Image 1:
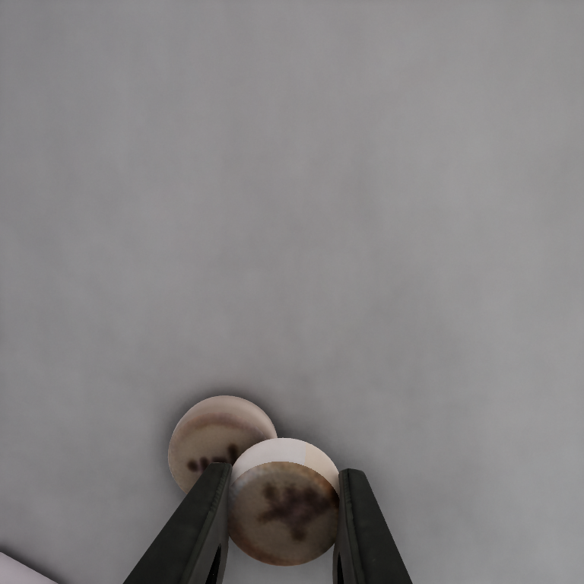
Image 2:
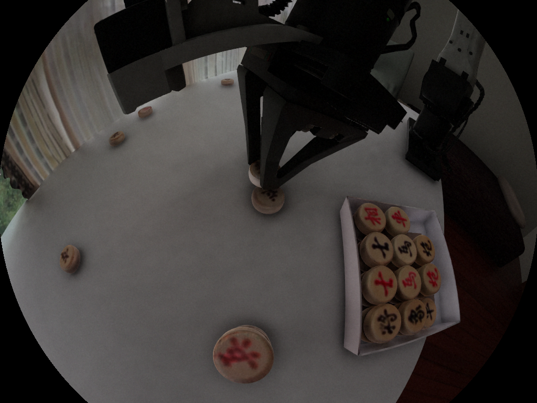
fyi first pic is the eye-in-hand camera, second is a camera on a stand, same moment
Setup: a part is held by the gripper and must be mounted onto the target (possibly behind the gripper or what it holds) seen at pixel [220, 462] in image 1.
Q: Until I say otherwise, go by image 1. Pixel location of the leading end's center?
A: (285, 486)

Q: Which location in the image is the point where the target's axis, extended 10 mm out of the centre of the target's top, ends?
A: (211, 489)

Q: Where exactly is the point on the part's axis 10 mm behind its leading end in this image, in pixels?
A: (282, 517)

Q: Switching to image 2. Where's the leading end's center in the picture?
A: (264, 177)

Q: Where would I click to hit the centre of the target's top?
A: (268, 194)

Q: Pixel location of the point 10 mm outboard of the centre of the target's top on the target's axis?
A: (269, 186)

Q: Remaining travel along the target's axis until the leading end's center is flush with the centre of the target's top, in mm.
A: 3 mm

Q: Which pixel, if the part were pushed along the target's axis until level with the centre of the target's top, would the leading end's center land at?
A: (264, 179)

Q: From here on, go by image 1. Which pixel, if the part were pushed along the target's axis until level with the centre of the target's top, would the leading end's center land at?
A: (285, 478)

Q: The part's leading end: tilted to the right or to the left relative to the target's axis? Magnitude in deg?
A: 0°

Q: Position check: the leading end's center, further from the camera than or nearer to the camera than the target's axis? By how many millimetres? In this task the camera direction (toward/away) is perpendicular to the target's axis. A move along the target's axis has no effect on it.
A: 1 mm further

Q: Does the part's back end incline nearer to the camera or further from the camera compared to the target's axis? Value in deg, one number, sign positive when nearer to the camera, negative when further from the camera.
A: -1

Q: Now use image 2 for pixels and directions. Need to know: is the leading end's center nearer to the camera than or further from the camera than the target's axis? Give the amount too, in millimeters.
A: 15 mm further
